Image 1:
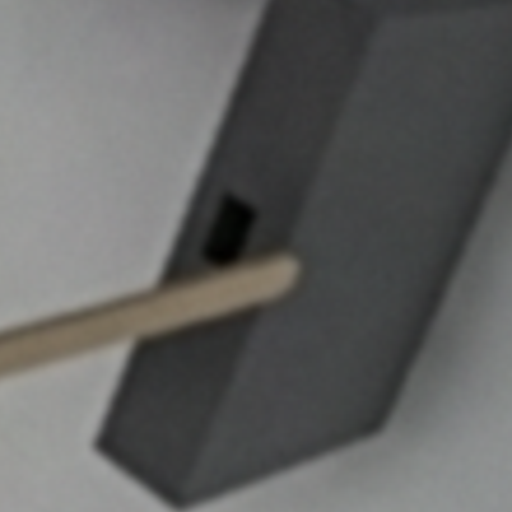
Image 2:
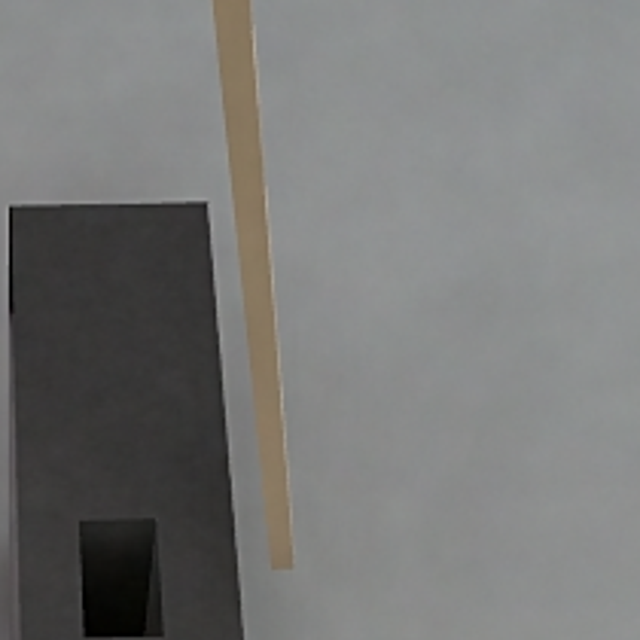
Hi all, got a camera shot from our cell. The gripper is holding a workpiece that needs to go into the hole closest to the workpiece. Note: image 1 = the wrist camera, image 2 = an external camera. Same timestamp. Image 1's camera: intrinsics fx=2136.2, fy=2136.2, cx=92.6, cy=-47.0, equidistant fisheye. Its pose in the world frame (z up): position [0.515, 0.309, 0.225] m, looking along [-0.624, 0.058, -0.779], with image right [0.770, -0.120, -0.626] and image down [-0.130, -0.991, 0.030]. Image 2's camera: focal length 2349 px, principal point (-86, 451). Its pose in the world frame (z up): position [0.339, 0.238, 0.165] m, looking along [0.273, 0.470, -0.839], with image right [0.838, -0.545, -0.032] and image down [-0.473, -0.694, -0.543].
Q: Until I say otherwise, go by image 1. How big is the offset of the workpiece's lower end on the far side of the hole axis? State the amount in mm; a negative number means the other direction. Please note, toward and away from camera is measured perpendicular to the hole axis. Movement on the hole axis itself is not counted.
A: -8

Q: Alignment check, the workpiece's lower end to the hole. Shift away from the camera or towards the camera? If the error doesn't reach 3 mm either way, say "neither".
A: Away

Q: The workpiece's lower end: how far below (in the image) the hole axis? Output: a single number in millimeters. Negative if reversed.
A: 5

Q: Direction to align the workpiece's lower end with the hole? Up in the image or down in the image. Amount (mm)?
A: Up, 5 mm

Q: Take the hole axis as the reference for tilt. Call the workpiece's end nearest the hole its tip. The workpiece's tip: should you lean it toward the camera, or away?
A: away

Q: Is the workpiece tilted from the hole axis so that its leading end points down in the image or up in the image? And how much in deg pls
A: Up, 1 degree
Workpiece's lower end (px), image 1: (291, 270)
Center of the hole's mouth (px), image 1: (228, 233)
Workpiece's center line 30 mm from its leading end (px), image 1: (64, 336)
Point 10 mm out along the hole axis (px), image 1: (171, 246)
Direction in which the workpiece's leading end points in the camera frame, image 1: [0.76, -0.11, 0.64]
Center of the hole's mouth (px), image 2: (120, 577)
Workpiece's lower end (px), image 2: (281, 540)
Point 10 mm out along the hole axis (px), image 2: (128, 488)
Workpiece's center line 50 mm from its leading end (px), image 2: (240, 85)
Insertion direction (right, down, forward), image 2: [0.03, 0.54, 0.84]
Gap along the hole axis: 2 mm
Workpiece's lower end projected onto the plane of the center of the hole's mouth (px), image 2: (278, 555)
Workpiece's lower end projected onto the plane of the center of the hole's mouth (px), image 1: (301, 267)

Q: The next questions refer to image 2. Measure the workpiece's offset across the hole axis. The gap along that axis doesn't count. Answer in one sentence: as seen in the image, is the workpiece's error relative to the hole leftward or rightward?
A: Its error is rightward.
